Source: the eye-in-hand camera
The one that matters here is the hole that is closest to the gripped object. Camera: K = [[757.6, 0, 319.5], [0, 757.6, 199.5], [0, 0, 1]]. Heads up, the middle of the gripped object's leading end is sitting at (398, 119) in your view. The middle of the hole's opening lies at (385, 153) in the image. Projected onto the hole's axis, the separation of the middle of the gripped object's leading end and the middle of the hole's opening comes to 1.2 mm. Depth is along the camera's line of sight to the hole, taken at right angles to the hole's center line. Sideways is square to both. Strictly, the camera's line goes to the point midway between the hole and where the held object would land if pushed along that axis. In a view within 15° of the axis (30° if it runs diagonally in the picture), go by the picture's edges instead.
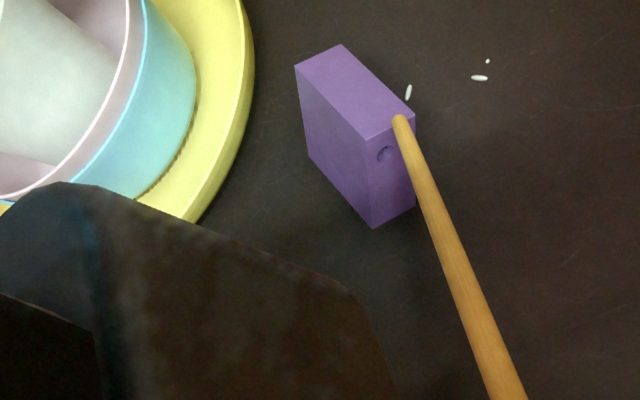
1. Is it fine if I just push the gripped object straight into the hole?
No. Tilt the gripped object's back end 14.6° right and 18.7° away from the camera, pivoting on its leading end. Move the gripped object 10.7 mm left and 9.9 mm away from the camera. Then guide it straight in.
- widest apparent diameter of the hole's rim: 20 px
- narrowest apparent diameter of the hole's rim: 12 px
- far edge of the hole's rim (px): (389, 157)
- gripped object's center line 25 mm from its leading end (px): (417, 167)
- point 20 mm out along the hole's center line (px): (421, 191)
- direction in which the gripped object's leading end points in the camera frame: [-0.14, -0.64, 0.76]
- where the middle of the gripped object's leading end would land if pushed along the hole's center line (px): (396, 117)
